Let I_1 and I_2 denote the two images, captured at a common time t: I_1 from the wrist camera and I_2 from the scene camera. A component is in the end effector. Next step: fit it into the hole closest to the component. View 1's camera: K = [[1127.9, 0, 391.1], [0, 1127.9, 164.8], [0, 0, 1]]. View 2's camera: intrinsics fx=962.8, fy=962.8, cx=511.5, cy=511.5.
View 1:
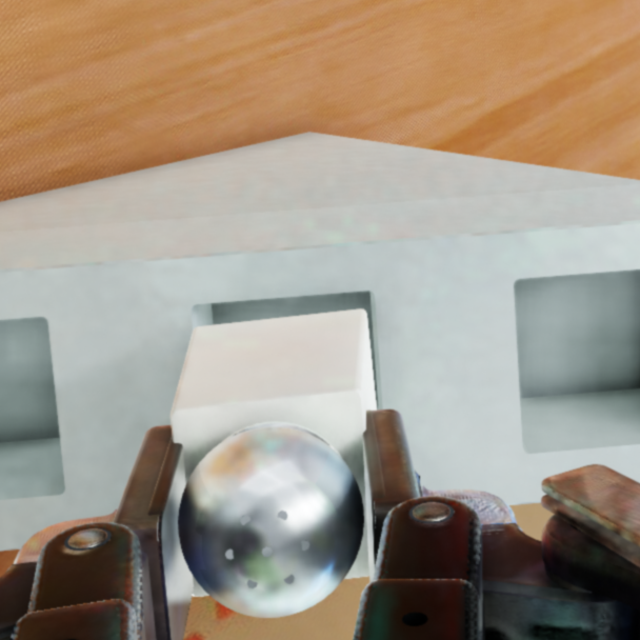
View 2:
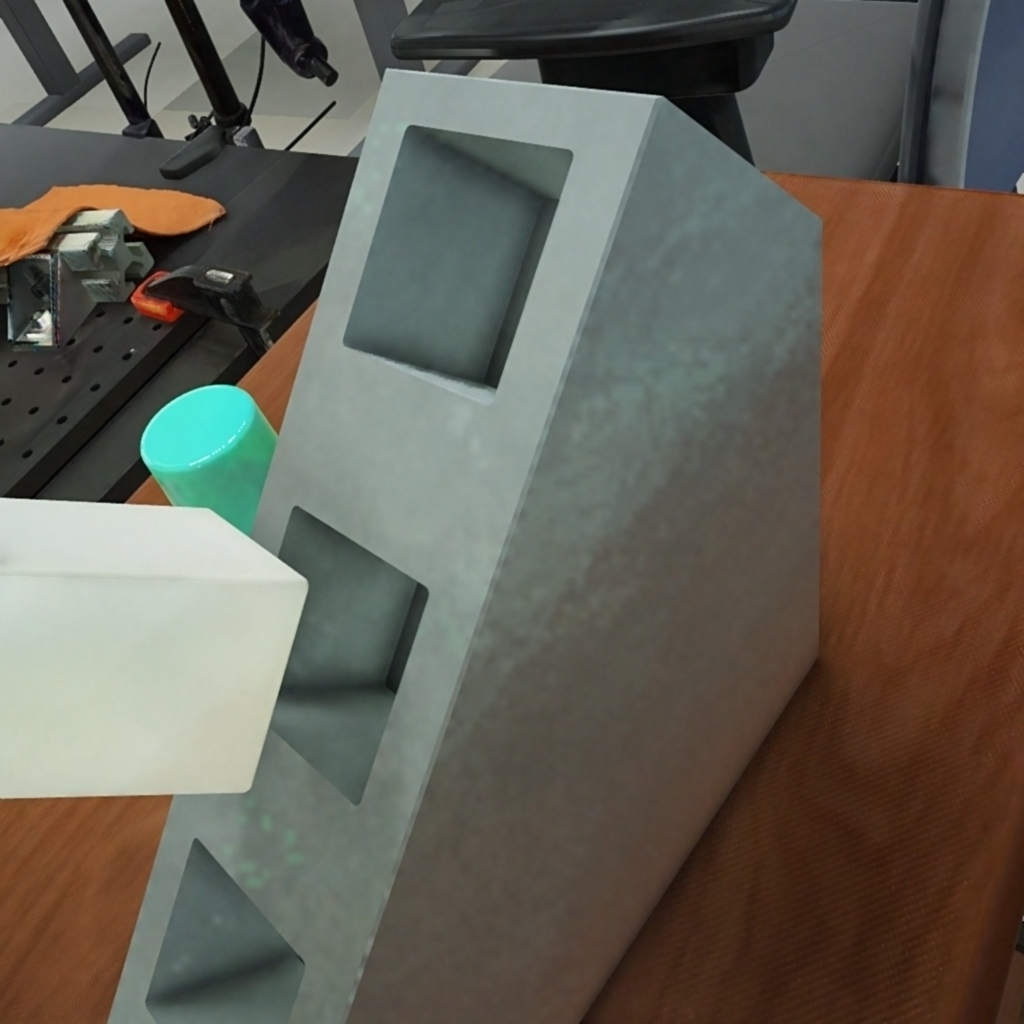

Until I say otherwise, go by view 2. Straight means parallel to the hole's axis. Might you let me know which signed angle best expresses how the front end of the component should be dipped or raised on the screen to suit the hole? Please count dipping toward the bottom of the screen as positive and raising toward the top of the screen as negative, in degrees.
-2°
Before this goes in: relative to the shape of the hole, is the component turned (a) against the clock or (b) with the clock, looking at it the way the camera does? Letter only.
a
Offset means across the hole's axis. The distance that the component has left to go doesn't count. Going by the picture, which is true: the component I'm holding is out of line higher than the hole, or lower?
higher
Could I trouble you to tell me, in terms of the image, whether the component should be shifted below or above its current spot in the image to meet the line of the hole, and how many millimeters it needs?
Below, 1.4 mm
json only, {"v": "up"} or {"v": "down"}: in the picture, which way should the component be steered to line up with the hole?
{"v": "down"}
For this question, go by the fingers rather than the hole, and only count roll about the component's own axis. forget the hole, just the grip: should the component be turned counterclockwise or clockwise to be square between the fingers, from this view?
clockwise
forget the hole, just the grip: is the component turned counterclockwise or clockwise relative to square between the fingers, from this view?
counterclockwise
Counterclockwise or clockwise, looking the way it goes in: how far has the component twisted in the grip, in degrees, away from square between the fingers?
counterclockwise, 2 degrees
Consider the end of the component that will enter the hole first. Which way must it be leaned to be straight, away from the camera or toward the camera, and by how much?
Away from the camera, 4°
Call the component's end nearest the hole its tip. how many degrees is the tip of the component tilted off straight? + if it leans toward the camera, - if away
+4°
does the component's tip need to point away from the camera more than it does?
yes
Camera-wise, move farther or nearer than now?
Nearer
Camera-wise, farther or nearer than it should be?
Farther
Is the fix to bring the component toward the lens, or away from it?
Toward the lens, 1.8 mm.
